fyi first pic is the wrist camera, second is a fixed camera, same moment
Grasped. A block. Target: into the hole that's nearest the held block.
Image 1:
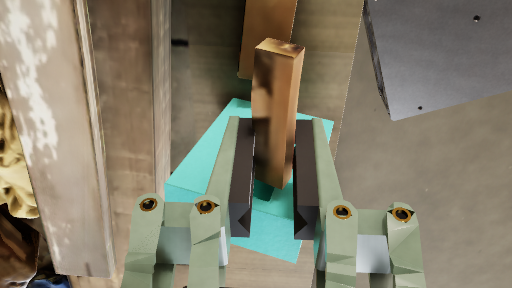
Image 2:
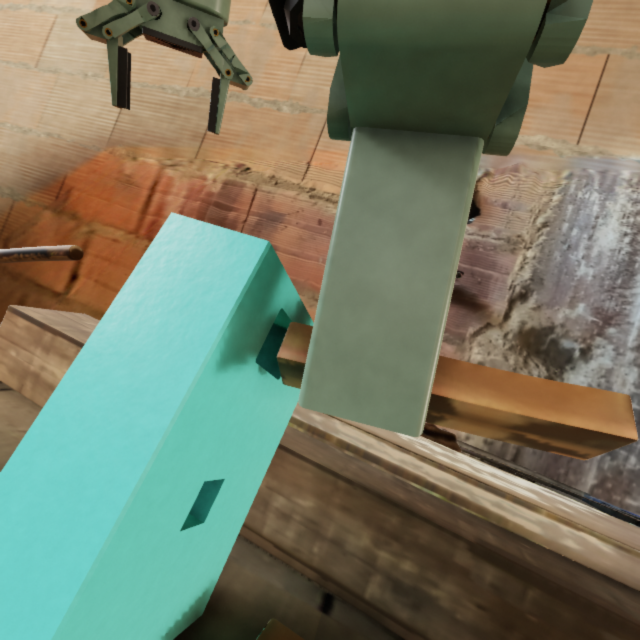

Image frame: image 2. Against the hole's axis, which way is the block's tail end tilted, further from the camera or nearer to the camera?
Further
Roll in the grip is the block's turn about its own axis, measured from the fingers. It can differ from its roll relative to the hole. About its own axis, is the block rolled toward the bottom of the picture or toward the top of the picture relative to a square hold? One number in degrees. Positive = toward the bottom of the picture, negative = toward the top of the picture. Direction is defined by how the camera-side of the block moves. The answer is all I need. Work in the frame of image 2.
-28
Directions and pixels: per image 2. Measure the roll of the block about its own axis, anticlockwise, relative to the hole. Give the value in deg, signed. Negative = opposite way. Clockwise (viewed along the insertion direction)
-14
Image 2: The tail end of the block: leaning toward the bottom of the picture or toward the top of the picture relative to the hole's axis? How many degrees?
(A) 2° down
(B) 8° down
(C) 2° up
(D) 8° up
D
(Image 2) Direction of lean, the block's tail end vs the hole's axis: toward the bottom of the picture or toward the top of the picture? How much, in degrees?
8° up
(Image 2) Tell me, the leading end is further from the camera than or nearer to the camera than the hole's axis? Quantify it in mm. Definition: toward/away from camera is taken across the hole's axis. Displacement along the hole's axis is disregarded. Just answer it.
9.7 mm nearer
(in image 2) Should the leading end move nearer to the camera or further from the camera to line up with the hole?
Further
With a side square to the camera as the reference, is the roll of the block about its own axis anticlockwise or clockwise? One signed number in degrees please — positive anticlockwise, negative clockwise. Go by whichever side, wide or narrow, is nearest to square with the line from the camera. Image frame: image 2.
-25
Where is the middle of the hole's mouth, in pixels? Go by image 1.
(252, 185)
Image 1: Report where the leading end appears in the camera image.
(272, 178)
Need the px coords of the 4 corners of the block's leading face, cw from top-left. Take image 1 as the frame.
(264, 166), (292, 178), (282, 191), (253, 178)
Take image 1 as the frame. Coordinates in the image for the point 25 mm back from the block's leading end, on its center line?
(274, 140)
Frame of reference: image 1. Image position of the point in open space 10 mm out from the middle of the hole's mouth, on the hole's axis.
(254, 170)
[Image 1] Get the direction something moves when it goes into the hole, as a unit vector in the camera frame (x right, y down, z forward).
[-0.10, 0.82, 0.56]
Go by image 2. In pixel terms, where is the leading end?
(284, 353)
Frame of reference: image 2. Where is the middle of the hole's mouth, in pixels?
(280, 346)
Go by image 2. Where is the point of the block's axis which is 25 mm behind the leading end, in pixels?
(383, 377)
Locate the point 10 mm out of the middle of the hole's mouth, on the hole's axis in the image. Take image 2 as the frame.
(311, 359)
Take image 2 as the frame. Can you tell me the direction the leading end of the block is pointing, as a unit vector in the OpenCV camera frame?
[-0.96, -0.21, 0.20]
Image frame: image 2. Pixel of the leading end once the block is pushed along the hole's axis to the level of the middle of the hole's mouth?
(265, 345)
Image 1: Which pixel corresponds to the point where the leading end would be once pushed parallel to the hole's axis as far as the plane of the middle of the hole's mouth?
(271, 187)
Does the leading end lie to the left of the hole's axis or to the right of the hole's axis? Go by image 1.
Right
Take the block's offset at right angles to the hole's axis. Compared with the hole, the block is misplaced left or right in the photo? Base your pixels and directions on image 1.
Right
